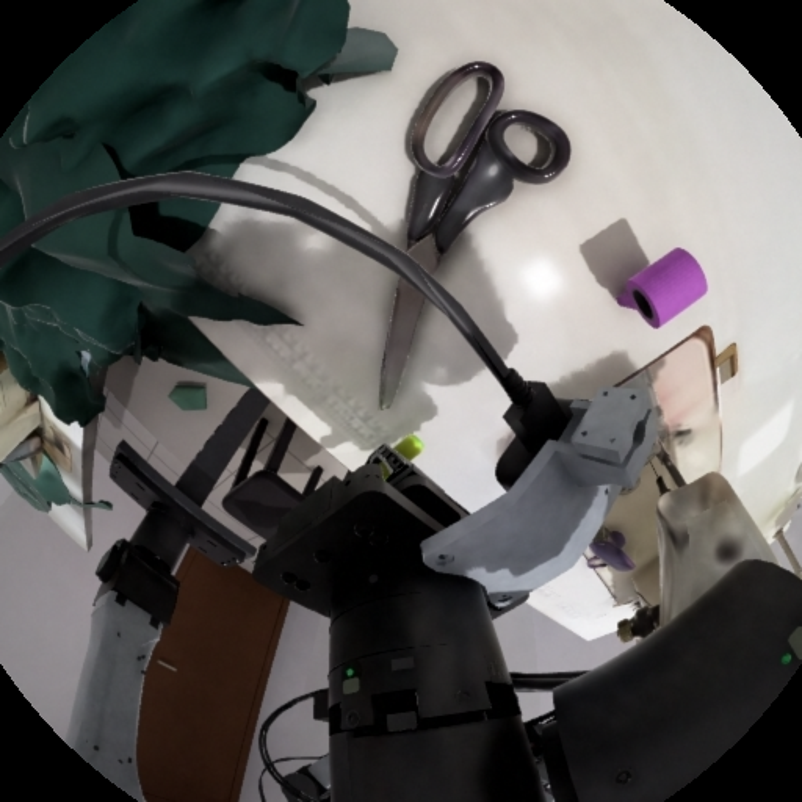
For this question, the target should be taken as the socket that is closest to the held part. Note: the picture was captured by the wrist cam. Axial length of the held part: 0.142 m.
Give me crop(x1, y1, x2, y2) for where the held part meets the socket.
crop(390, 190, 770, 570)
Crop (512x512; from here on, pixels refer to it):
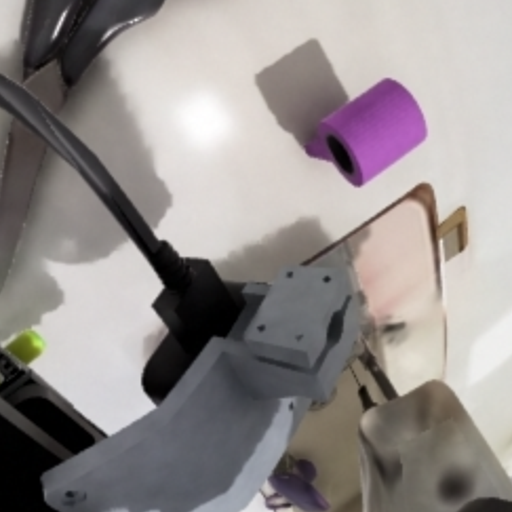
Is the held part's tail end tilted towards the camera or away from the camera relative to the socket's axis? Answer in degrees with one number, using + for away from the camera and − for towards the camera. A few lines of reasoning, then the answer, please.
Leading end at (40, 336)
10 mm back along its center line: (23, 350)
If it were straight, that would be at (22, 346)
The difference has a component of 2.0 px towards the camera
At about 1.08 px/mm, that's 2.0 / 1.08 = 1.9 mm
Its tail end leans asin(1.9 / 10) = 11° that way, so its leading end points away from the camera
Answer: -11
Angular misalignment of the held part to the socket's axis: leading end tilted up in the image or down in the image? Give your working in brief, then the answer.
Leading end at (40, 336)
10 mm back along its center line: (23, 350)
If it were straight, that would be at (22, 346)
The difference has a component of 3.6 px down in the image
At about 2.29 px/mm, that's 3.6 / 2.29 = 1.6 mm
Its tail end leans asin(1.6 / 10) = 9° that way, so its leading end points up in the image
Answer: Up
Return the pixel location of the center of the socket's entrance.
(340, 154)
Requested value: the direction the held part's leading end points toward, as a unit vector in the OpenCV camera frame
[0.73, -0.64, -0.22]
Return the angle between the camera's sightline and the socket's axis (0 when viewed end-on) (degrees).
70
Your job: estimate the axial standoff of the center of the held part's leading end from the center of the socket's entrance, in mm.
141.4
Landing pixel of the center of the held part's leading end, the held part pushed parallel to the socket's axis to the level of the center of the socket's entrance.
(333, 151)
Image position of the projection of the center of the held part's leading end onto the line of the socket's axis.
(39, 343)
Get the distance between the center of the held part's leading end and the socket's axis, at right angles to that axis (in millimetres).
5.2
